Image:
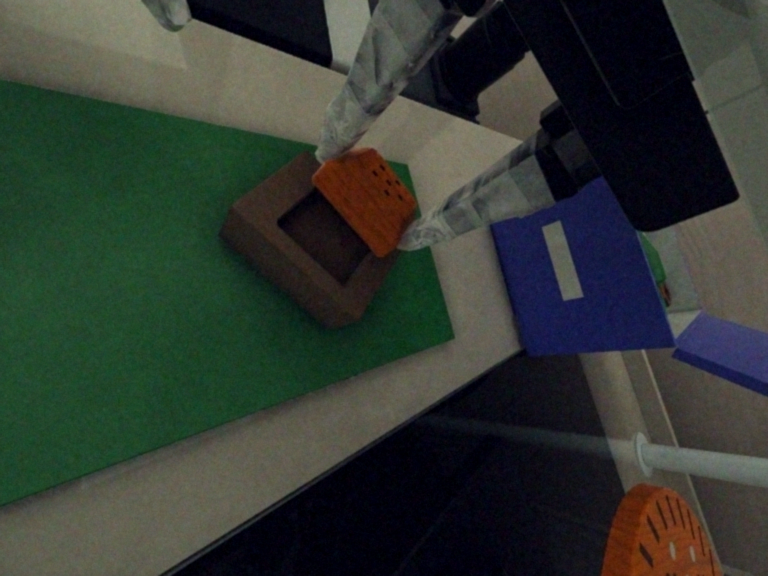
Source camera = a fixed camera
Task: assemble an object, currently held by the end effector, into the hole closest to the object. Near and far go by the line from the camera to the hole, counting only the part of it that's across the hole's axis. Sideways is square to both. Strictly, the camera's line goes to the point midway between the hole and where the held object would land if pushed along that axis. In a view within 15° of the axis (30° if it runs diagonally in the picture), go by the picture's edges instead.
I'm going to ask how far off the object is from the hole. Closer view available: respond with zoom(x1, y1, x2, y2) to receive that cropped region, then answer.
zoom(260, 70, 470, 280)
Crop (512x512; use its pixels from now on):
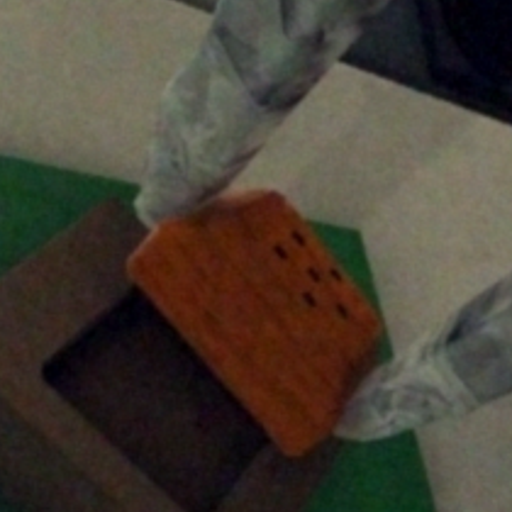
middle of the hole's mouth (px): (180, 400)
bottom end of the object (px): (245, 336)
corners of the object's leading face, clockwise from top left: (119, 272), (208, 225), (341, 386), (287, 462)
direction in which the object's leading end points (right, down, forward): [-0.69, 0.42, 0.59]
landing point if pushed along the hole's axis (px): (206, 369)
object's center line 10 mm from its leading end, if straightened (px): (274, 312)
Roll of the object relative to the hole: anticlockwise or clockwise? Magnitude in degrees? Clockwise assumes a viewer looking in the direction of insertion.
5° clockwise
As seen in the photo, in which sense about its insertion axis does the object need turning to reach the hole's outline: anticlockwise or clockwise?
anticlockwise
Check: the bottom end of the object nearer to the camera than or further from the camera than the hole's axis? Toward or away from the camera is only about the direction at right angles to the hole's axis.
further
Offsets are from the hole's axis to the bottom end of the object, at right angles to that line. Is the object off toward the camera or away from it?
away
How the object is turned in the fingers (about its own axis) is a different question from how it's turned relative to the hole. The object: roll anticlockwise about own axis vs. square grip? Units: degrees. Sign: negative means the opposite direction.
-1
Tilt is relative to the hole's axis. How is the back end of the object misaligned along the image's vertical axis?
Tilted up
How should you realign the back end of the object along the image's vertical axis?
Tilt it down
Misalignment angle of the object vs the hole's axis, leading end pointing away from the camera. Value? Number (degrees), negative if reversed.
-15
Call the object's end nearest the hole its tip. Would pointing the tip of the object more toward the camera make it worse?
Yes
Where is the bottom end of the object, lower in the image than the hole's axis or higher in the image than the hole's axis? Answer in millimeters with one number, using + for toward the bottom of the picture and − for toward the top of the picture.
-1
